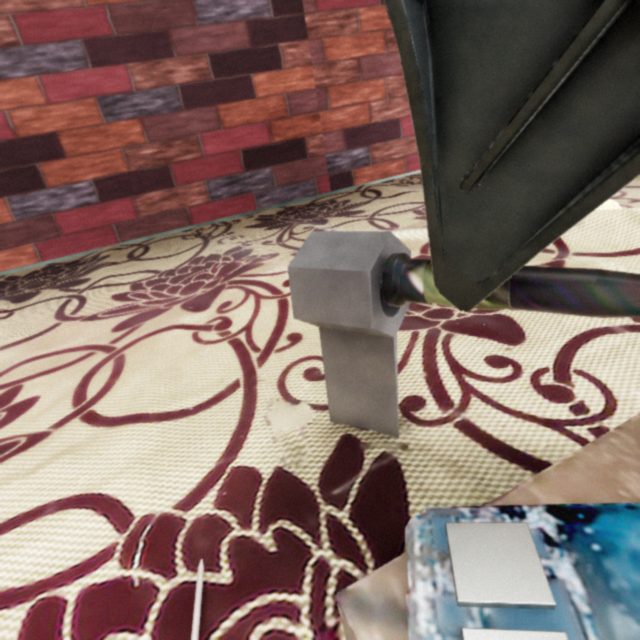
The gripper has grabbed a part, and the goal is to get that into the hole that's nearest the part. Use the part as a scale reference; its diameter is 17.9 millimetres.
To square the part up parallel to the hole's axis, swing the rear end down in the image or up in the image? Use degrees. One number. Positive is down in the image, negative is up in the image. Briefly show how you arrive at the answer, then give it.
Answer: Leading end at (392, 279)
50 mm back along its center line: (560, 290)
If it were straight, that would be at (560, 290)
The difference has a component of 0.3 px down in the image
At about 3.67 px/mm, that's 0.3 / 3.67 = 0.1 mm
Its rear end leans asin(0.1 / 50) = 0° that way
So: 0
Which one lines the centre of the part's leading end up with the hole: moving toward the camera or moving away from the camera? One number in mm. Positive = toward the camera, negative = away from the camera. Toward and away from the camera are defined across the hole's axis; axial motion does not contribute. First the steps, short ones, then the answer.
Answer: Leading end at (392, 279), hole at (393, 287)
Gap along the axis ≈ 2.2 mm
Pushed straight in, it lands at (386, 279)
Its miss has a component of 8.0 px toward the camera
Scale that way ≈ 1.2 px/mm
Offset = 8.0 / 1.2 = 6.7 mm
So: -6.7
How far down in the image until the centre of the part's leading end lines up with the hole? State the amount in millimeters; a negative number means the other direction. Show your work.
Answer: Leading end at (392, 279), hole at (393, 287)
Gap along the axis ≈ 2.2 mm
Pushed straight in, it lands at (386, 279)
Its miss has a component of 7.6 px up in the image
Scale that way ≈ 2.9 px/mm
Offset = 7.6 / 2.9 = 2.6 mm
So: 2.6
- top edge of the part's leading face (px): (394, 252)
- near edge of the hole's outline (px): (380, 286)
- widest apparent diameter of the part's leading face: 53 px
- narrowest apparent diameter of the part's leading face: 22 px
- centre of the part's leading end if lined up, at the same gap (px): (399, 287)
